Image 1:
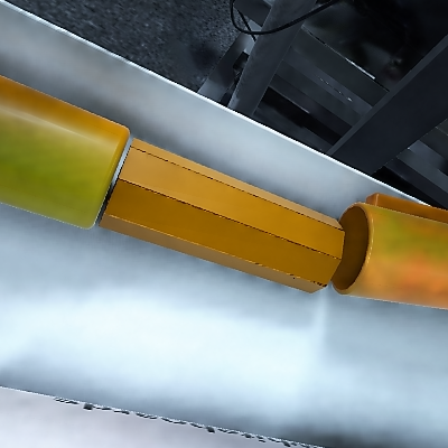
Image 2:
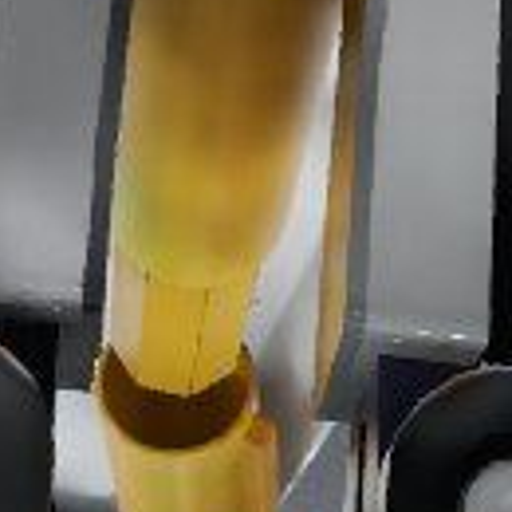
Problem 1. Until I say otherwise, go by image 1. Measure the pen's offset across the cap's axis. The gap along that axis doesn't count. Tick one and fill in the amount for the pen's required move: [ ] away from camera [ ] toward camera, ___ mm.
Toward camera, 3.6 mm
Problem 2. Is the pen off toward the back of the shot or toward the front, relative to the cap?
Toward the back
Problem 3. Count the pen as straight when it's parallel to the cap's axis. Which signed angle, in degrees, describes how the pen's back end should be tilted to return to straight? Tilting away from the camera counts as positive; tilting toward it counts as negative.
+4°
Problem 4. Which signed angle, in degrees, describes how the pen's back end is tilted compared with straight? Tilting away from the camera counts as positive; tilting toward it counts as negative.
-4°
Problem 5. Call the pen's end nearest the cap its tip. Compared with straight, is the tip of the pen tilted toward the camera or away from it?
The tip is tilted 4° away from the camera.
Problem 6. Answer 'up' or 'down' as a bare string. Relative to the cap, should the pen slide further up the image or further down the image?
up
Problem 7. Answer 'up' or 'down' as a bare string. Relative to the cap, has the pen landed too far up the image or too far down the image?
down
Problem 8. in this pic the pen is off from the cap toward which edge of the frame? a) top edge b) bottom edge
b
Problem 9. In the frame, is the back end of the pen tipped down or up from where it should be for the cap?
up
